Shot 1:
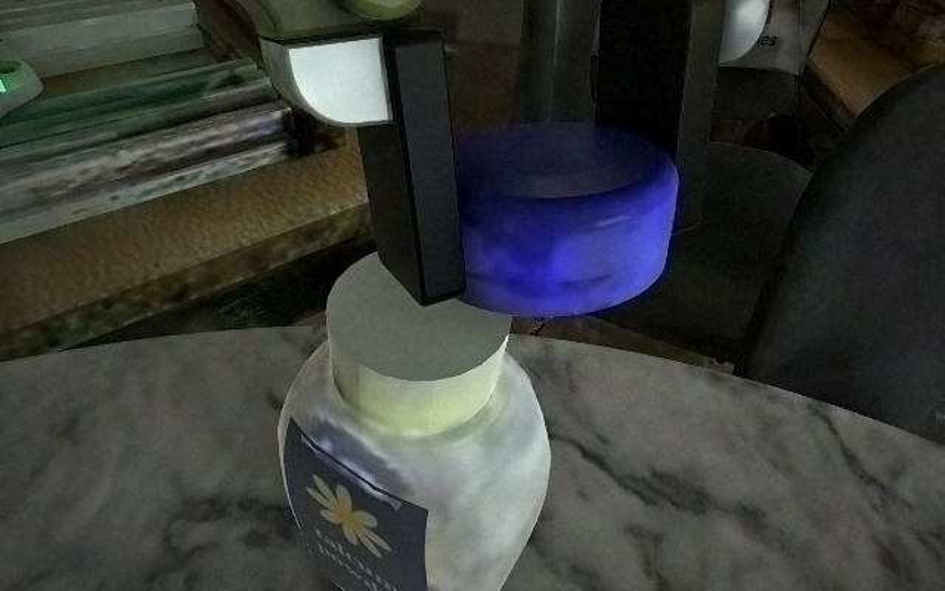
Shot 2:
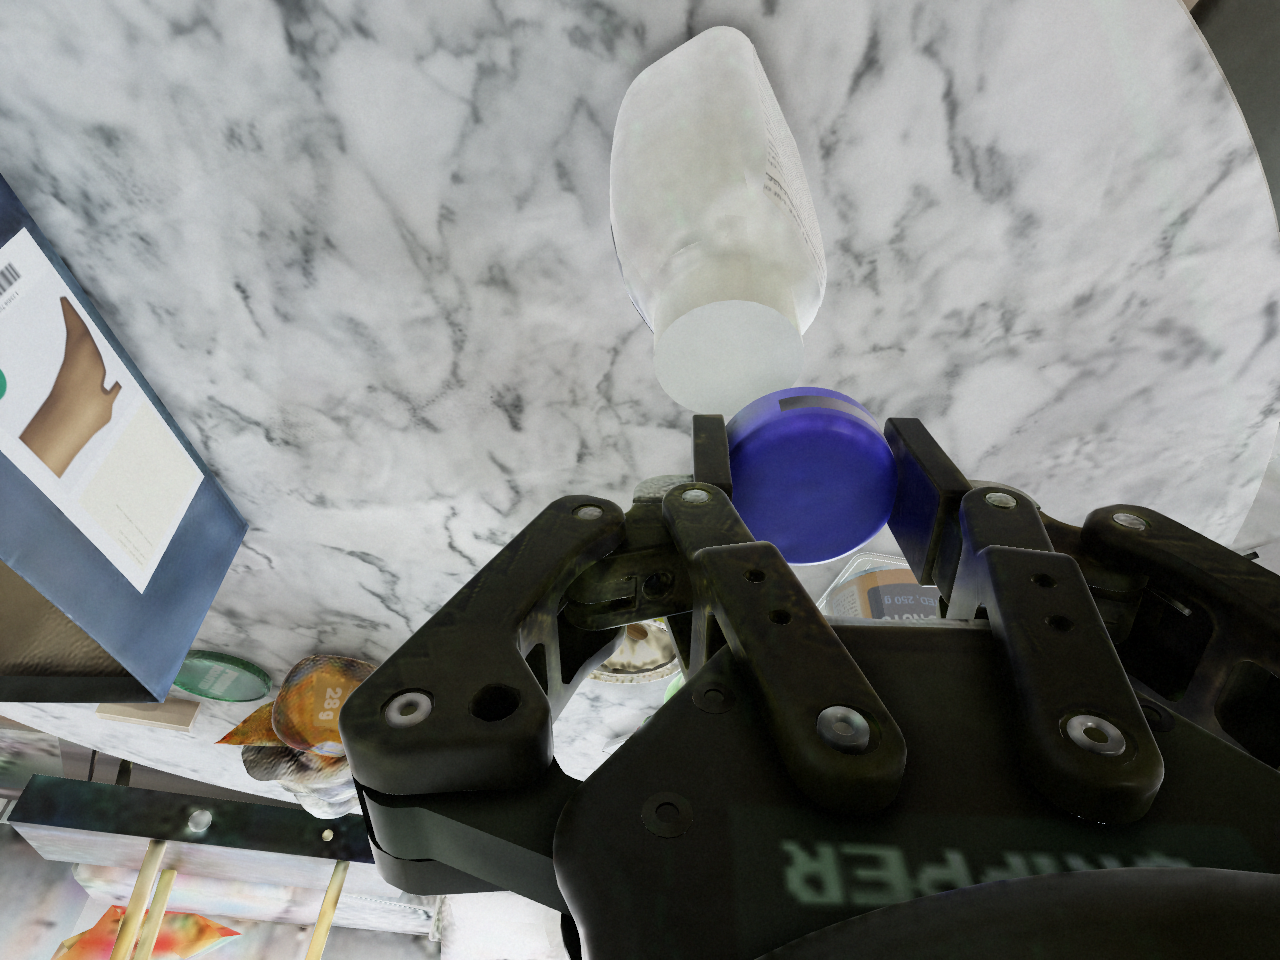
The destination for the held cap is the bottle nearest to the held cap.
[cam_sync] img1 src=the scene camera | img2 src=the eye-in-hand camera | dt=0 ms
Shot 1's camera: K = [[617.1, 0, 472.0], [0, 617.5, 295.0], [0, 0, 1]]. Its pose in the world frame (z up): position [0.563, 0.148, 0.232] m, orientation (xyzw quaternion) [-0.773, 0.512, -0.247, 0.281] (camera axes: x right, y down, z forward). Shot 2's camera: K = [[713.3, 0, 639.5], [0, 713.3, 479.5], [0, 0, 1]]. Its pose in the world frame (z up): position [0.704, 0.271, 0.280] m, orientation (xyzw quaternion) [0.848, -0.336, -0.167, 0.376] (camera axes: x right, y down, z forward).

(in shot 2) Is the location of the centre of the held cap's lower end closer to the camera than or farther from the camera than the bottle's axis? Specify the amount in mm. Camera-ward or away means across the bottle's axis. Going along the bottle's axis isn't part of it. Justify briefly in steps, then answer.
Shot 2: leading end at [796, 460], bottle at [728, 362]
Shot 1: leading end at [544, 254], bottle at [420, 305]
Let g be the gap along the axis, d the offset away from shot 2's camera, and s the offset to the right in shot 2
s ≈ 13.3 mm
In shot 2 it looks 24.6 mm out along the axis: 0.63 g + 0.77 d - 0.05 s = 24.6
In shot 1 it looks 9.6 mm out along the axis: 0.68 g - 0.59 d + 0.43 s = 9.6
Solving: g = 20.0 mm, d = 16.5 mm
Final answer: 16.5 mm farther

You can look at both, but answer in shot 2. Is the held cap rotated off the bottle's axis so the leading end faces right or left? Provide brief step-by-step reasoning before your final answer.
Leading end at [796, 460]
10 mm back along its center line: [802, 482]
If it were straight, that would be at [802, 492]
The difference has a component of 1.8 px right
At about 4.5 px/mm, that's 1.8 / 4.5 = 0.4 mm
Its back end leans asin(0.4 / 10) = 2° that way, so its leading end points left
Final answer: left

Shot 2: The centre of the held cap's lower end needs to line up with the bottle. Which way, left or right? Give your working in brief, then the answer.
Leading end at [796, 460], bottle at [728, 362]
Gap along the axis ≈ 19.9 mm
Pushed straight on, it lands at [788, 403]
Its miss has a component of 54.2 px right
Scale that way ≈ 4.06 px/mm
Offset = 54.2 / 4.06 = 13.3 mm
Final answer: left

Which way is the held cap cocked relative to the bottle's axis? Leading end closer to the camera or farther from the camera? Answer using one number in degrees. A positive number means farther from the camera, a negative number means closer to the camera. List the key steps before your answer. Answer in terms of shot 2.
If it were straight, the held cap would be seen about 48° from end-on
It's seen about 32° from end-on
Its back end leans 48 - 32 = 16° closer to the camera, so its leading end points farther from the camera
Final answer: 16
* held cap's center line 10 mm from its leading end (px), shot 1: [544, 199]
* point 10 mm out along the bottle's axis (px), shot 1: [422, 268]
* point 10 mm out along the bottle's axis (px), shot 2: [730, 390]
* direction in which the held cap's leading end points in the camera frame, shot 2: [0.05, -0.53, 0.85]
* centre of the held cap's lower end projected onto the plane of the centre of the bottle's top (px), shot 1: [525, 330]

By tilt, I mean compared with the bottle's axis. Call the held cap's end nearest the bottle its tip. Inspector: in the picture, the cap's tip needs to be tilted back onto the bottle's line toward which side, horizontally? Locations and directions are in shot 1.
Left

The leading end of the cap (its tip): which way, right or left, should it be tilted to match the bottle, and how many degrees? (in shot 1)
Left, 10°

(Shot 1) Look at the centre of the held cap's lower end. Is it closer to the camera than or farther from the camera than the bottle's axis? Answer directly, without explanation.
closer

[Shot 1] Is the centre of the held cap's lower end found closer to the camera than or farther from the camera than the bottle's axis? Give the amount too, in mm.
2.6 mm closer
